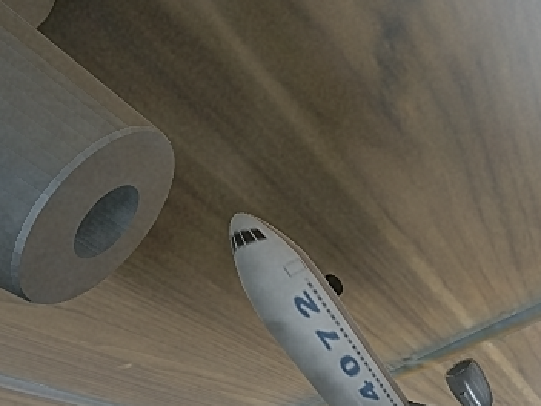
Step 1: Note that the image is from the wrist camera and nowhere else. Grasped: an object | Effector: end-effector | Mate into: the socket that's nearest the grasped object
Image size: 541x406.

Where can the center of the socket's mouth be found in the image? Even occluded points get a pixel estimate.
(108, 222)

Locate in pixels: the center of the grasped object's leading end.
(235, 213)

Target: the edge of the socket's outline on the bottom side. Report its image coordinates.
(82, 258)

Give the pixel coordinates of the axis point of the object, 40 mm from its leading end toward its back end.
(354, 379)

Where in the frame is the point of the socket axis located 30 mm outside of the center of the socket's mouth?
(267, 326)

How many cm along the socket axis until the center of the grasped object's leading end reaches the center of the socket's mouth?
1.40 cm

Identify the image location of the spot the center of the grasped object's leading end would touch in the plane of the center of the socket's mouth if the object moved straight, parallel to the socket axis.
(156, 151)

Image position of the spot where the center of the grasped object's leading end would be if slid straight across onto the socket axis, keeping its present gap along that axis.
(191, 276)

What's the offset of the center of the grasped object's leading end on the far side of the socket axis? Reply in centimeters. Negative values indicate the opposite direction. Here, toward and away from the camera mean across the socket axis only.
-0.14

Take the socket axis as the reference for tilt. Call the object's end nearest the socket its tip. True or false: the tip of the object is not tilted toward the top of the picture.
False

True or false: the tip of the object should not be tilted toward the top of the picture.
True
